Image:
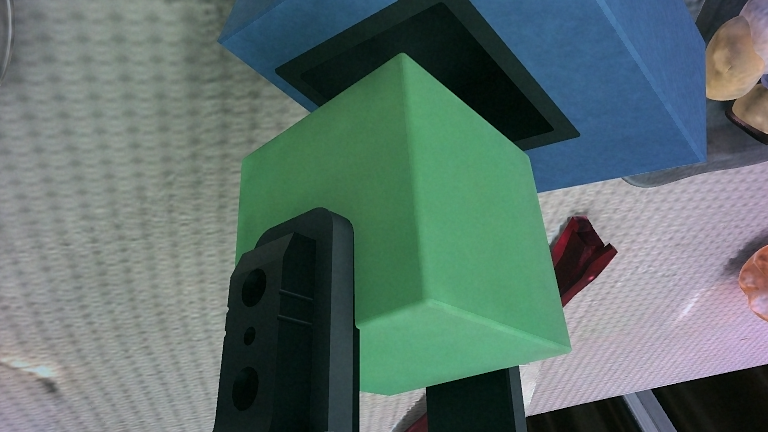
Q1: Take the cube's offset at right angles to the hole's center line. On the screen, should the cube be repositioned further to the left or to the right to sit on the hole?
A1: It should be repositioned further to the right.
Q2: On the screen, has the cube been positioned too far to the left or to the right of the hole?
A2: It has been positioned too far to the left.
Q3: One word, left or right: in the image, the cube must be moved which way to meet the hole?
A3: right
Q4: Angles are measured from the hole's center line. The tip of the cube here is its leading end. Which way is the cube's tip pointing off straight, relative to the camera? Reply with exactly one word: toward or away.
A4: away
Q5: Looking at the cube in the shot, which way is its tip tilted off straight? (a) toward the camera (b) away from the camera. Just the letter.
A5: b
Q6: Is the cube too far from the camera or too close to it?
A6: Too close to the camera, by 8.6 mm.
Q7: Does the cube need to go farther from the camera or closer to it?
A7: Farther from the camera, by 8.6 mm.
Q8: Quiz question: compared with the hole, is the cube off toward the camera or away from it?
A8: Toward it
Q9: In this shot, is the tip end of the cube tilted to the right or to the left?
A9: It's tilted to the left.
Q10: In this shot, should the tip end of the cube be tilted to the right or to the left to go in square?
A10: It should be tilted to the right.
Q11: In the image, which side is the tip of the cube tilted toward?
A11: Left
